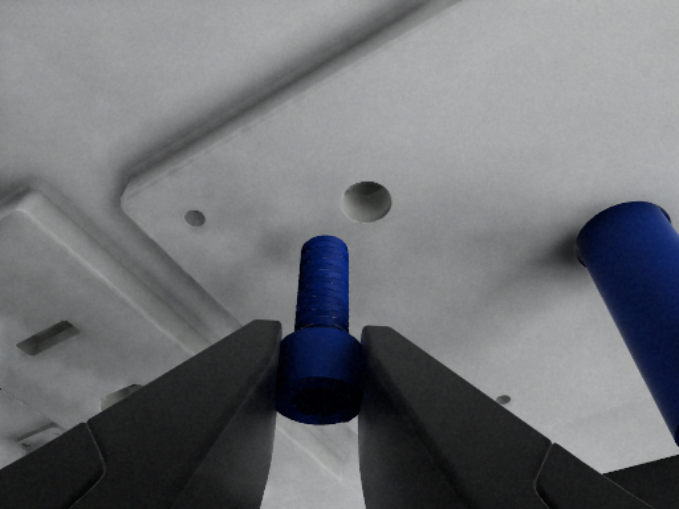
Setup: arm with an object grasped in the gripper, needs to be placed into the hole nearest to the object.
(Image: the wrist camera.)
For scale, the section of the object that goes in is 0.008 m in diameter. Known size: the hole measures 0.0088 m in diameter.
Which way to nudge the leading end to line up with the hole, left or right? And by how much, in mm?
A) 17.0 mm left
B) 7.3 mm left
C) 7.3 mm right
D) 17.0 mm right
C
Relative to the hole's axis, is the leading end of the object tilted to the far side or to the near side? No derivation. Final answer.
near side
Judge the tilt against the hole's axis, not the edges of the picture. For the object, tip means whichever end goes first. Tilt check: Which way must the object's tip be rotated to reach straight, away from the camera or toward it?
The tip must be rotated 5° away from the camera.
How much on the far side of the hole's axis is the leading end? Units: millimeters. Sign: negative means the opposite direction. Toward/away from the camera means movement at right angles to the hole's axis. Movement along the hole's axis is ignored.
2.0
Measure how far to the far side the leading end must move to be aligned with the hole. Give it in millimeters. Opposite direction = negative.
-2.0
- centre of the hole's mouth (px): (366, 203)
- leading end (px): (324, 252)
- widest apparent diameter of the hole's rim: 49 px
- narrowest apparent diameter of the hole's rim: 40 px
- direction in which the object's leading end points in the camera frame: [0.01, -0.71, 0.71]
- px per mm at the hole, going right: 5.5
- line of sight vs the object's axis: 45°
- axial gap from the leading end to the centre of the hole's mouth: 11.4 mm
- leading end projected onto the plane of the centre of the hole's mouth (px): (326, 212)
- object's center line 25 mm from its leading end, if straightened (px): (320, 372)
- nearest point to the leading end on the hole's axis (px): (368, 242)
